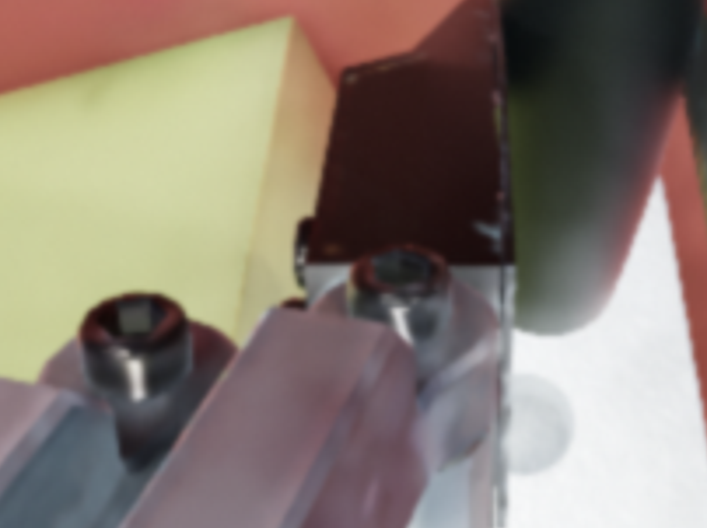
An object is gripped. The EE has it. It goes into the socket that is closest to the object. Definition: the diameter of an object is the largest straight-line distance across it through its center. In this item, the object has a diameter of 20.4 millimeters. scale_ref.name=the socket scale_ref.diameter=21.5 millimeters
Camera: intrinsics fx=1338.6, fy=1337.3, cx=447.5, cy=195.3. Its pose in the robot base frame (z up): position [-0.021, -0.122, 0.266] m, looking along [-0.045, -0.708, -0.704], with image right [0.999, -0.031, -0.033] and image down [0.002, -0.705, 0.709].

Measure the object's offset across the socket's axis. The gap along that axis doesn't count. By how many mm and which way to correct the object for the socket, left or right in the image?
2 mm left
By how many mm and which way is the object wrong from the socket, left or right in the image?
2 mm right
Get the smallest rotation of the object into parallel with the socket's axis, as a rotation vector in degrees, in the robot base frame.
[8, -1, 2]
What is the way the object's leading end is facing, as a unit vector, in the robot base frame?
[-0.04, -0.94, -0.35]
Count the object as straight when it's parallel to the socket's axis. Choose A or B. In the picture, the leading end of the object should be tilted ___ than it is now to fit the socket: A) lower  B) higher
B
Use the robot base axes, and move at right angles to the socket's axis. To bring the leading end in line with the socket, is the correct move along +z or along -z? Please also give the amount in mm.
+z, 7 mm
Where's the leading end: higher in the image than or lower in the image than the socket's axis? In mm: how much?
higher, 8 mm
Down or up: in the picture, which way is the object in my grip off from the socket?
up
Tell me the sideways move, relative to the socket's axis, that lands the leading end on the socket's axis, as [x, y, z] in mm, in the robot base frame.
[-1.9, -3.8, 7.0]
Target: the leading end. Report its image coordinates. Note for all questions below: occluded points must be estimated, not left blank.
(545, 270)
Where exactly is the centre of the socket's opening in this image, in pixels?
(523, 423)
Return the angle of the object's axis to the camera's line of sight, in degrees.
22°
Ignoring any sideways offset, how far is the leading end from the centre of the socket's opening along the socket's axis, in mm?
Hard to tell from nearly end-on: roughly 95 to 125 mm. A look from the side would settle it.
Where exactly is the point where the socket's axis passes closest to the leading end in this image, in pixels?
(532, 328)
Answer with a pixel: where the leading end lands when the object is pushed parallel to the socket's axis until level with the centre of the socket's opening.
(532, 386)
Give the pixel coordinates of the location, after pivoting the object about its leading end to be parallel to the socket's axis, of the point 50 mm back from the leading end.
(559, 156)
